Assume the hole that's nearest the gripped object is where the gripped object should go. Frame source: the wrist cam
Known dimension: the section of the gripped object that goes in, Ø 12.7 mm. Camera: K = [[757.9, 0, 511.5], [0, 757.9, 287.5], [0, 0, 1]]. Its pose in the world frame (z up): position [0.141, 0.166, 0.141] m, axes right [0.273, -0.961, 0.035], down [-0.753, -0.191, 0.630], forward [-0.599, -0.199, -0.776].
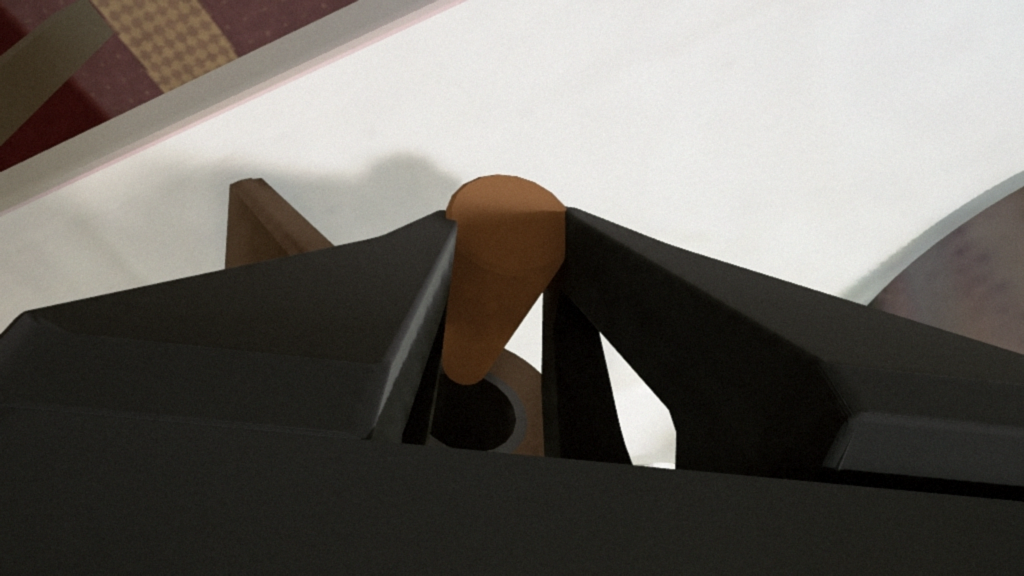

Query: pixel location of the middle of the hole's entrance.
(466, 410)
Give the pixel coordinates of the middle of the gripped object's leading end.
(464, 368)
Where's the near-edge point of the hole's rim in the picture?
(453, 448)
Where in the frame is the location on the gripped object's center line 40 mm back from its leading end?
(512, 219)
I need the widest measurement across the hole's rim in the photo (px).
102 px
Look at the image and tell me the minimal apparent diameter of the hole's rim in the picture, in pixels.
75 px
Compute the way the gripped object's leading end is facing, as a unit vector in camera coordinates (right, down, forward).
[-0.21, 0.57, 0.80]
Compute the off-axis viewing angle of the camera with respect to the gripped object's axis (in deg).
30 degrees
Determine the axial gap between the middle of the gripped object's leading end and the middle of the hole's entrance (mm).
1 mm
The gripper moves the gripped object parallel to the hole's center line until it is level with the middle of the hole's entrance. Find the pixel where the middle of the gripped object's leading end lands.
(462, 373)
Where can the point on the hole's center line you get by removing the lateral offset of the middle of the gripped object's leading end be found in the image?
(468, 405)
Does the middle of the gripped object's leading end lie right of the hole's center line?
No
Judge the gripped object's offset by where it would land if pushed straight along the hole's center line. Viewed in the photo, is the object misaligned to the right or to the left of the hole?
Left
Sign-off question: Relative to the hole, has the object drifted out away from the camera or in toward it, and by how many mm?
Out away from the camera, 8 mm
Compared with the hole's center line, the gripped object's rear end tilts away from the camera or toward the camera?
Toward
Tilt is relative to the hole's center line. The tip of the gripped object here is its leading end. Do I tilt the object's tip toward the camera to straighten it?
Yes.
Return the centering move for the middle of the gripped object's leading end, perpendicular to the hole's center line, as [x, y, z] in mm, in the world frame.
[0.0, -0.8, 8.3]
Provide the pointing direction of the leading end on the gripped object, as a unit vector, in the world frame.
[-0.96, -0.07, -0.27]
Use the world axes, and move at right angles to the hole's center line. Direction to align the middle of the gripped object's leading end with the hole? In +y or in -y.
-y
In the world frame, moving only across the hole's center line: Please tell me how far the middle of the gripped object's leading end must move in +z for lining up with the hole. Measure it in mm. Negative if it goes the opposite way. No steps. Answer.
+8
